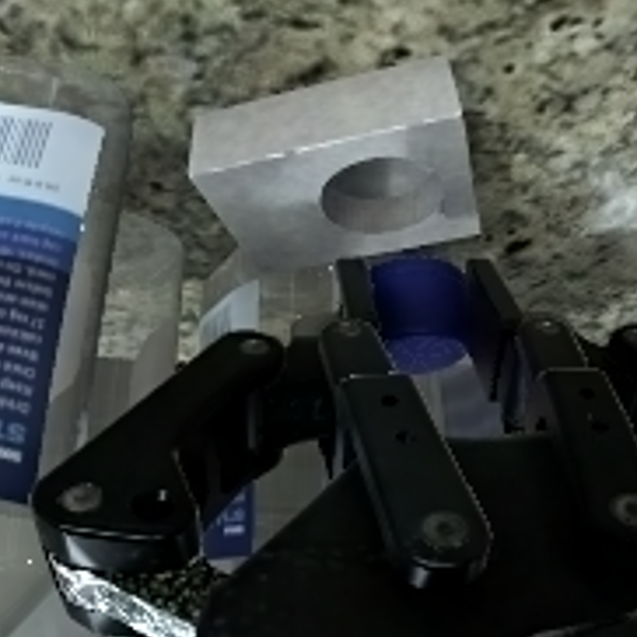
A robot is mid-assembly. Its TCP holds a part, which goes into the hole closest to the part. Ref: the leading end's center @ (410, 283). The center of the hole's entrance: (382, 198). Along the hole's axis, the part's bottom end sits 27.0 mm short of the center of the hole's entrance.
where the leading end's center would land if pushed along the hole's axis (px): (399, 203)
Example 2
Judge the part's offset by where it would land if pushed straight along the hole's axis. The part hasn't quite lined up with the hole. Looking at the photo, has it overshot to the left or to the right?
It has overshot to the right.
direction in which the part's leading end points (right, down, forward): [0.03, -0.80, 0.61]
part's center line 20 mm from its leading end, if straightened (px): (417, 350)
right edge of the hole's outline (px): (444, 190)
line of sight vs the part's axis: 60°
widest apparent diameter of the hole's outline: 124 px
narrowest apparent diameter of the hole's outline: 75 px
